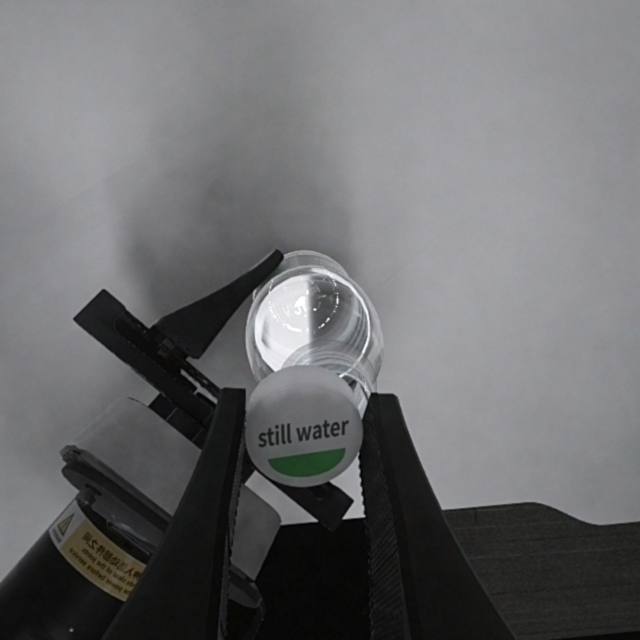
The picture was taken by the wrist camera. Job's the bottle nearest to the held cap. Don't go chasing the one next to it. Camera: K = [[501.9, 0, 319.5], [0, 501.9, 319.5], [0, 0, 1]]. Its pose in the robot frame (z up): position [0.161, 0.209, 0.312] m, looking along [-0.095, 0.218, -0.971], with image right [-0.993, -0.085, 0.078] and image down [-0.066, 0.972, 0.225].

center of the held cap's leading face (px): (302, 415)
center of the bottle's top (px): (332, 410)
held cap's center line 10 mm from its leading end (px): (304, 434)
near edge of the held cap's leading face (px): (292, 365)
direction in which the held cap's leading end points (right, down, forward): [-0.08, -0.32, 0.94]
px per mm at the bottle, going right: 3.5
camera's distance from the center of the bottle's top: 14.6 cm
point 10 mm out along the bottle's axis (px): (336, 425)
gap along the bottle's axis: 2.0 mm
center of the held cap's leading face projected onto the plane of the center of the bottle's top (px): (302, 412)

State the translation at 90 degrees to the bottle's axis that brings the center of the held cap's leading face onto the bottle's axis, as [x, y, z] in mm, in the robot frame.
[-8.6, -1.0, 0.0]

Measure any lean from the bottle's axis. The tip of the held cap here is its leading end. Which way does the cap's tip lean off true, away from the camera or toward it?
Toward

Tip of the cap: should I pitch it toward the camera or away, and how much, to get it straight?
Away, 5.9°

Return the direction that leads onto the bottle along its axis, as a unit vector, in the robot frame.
[0.00, 0.00, -1.00]

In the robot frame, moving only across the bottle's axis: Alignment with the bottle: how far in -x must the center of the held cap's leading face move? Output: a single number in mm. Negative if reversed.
8.6

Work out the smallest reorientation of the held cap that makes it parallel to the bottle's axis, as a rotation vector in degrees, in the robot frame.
[6, 1, 0]

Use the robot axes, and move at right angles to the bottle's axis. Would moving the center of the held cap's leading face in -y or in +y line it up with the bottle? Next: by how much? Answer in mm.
-y, 1.0 mm
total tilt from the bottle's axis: 6.0 degrees
